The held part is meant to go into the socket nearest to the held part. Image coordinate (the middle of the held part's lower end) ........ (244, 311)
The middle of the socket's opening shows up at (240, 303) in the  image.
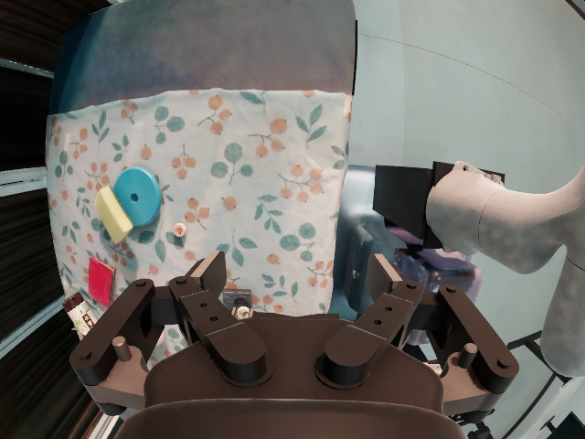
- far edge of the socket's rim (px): (238, 309)
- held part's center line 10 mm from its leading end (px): (243, 314)
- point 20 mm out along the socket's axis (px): (238, 309)
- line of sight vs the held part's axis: 34 degrees
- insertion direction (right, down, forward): [-0.01, -0.22, 0.97]

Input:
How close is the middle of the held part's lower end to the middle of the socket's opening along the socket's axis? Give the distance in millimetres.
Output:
Can't tell exactly from this far: roughly 1 to 52 mm. A closer look would help.
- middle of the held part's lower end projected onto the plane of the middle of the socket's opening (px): (246, 304)
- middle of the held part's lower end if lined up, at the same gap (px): (238, 310)

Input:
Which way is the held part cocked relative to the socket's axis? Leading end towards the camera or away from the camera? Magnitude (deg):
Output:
Can't tell exactly from this view: probably between 11 degrees towards and 23 degrees away. A closer look or another angle would help.

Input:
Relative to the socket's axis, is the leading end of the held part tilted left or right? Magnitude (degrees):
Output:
Unclear from this view: probably between 15 degrees left and 18 degrees right. I'd look again from closer, or from another side.
